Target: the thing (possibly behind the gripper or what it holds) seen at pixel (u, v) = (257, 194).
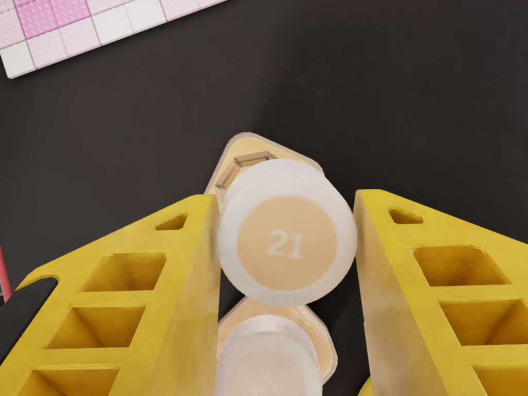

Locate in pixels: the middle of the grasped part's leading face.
(280, 217)

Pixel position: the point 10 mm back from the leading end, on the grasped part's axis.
(283, 230)

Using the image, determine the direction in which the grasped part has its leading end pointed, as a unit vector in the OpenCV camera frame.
[-0.03, -0.23, 0.97]

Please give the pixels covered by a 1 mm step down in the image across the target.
3.9

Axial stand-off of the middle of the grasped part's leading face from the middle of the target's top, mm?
Unclear from nearly end-on: about 3 to 15 mm. A look from the side would help.

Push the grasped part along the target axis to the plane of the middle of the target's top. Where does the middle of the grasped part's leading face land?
(281, 217)

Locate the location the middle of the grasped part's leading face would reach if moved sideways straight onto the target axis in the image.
(255, 192)

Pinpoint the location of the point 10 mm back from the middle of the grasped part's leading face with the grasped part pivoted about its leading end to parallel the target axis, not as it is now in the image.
(280, 218)

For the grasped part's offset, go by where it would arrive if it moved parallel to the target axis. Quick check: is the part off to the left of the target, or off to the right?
It's off to the right.

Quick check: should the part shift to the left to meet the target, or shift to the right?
It should shift to the left.

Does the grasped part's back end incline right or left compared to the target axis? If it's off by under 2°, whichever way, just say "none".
right

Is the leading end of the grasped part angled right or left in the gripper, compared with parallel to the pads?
left

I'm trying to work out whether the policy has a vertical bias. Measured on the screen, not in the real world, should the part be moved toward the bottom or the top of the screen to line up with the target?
Top

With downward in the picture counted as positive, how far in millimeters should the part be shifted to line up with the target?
-5.9 mm

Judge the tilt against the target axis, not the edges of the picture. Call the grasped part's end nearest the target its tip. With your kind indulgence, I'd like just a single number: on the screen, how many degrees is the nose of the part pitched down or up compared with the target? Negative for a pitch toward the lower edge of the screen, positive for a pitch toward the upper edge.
+15°

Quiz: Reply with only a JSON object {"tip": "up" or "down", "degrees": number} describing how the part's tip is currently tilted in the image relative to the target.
{"tip": "up", "degrees": 15}
